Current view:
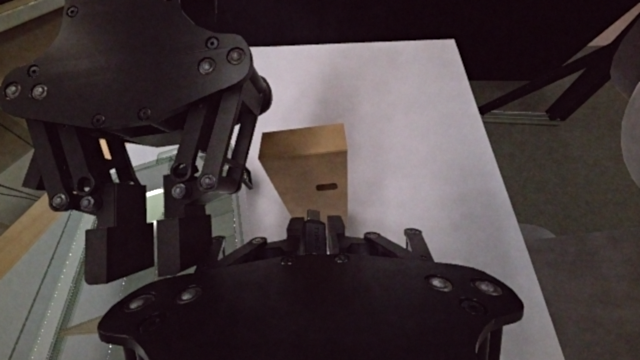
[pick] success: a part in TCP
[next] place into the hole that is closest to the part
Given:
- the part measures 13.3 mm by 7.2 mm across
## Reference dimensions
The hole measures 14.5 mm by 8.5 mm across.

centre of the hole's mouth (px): (326,187)
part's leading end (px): (313,210)
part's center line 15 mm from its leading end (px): (314,235)
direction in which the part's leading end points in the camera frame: [-0.04, -0.83, 0.56]
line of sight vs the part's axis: 64.5 degrees
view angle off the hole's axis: 58.0 degrees
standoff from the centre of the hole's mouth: 18 mm
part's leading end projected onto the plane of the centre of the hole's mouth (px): (312,185)
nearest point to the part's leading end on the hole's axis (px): (328,212)
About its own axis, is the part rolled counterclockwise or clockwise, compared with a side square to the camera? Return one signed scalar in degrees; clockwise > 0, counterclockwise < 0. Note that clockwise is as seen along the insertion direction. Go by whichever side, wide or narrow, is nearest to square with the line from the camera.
24.4
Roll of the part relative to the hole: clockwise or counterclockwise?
clockwise
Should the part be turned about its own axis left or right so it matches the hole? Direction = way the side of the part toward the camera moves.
left
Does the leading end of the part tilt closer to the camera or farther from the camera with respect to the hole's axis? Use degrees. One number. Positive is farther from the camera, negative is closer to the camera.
-0.2
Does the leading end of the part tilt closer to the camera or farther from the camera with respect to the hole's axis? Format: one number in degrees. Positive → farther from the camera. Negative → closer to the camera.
-0.2
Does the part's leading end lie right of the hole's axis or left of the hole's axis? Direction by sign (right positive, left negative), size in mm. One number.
-9
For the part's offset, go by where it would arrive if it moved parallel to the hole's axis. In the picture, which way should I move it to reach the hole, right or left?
right
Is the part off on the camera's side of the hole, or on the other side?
the camera's side
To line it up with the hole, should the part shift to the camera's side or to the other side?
the other side
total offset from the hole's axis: 10 mm
